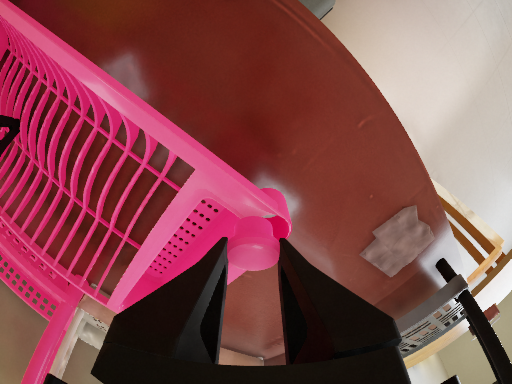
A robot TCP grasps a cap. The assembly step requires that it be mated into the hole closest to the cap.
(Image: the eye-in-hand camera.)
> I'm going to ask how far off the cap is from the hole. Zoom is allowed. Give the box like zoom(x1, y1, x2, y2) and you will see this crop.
zoom(200, 170, 340, 310)
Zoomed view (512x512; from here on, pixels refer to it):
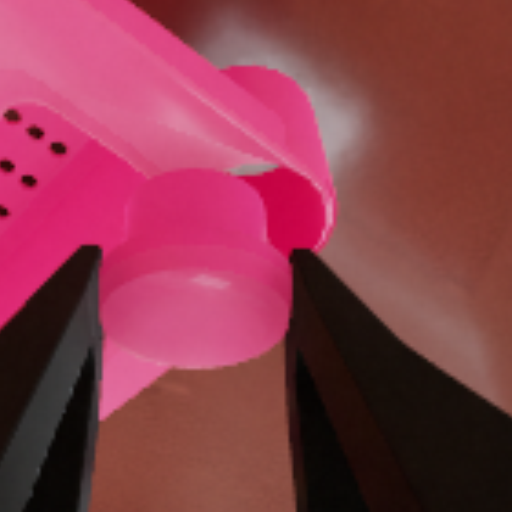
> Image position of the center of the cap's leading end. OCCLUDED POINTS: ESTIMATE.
[195, 215]
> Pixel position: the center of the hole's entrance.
[257, 221]
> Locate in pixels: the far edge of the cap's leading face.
[200, 257]
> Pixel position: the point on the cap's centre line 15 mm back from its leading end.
[195, 294]
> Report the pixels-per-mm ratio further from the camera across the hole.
4.6
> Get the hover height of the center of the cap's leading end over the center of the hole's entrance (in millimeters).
7
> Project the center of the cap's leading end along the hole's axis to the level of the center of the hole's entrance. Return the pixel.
[195, 189]
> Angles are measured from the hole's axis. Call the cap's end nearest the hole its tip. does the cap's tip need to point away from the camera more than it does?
yes
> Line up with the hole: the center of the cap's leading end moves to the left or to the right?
right
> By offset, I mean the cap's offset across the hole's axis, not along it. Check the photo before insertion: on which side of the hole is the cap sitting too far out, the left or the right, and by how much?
The left, 10 mm
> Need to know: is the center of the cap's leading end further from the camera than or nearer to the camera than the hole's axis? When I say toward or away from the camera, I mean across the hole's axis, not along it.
nearer
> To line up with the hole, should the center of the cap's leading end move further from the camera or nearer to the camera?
further
